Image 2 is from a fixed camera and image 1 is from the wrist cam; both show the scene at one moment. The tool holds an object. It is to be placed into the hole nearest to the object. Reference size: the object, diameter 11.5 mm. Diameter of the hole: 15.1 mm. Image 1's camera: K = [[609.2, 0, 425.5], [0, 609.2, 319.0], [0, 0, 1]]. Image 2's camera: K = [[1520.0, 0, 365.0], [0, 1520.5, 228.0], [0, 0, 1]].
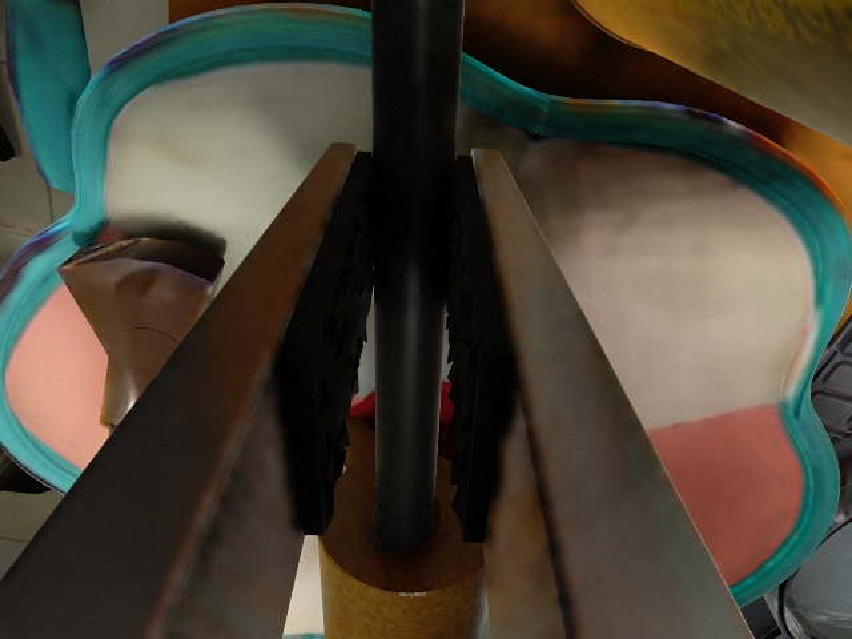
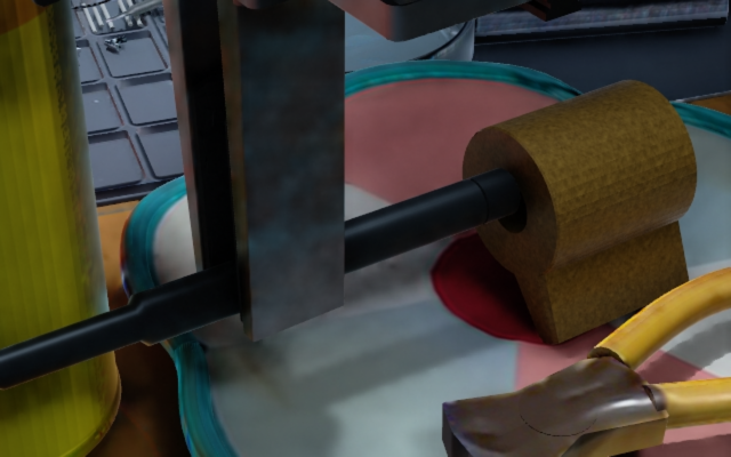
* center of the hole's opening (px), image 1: (408, 513)
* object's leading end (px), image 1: (404, 527)
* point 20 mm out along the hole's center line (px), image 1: (411, 443)
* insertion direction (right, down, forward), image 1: [-0.05, 0.85, 0.52]
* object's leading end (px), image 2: (506, 190)
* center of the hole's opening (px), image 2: (507, 204)
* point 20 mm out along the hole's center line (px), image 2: (440, 229)
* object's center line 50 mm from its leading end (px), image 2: (331, 252)
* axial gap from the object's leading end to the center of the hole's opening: 1 mm
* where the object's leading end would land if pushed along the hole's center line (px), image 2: (510, 189)
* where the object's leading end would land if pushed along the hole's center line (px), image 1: (404, 531)
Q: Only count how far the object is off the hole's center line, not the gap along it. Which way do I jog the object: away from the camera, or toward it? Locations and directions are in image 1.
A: away
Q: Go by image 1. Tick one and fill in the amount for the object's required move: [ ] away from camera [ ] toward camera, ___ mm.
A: Away from camera, 5 mm
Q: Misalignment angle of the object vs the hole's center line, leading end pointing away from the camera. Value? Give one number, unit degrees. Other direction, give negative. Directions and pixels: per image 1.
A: +1
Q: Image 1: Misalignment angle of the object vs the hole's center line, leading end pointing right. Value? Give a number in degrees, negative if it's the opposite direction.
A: +1
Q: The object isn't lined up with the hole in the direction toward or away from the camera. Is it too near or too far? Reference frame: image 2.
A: Too near
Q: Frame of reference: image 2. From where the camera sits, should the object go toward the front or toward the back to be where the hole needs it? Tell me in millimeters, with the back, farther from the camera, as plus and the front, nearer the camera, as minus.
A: +3 mm
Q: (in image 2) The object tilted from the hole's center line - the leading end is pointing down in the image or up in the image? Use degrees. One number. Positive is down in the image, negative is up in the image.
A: +1
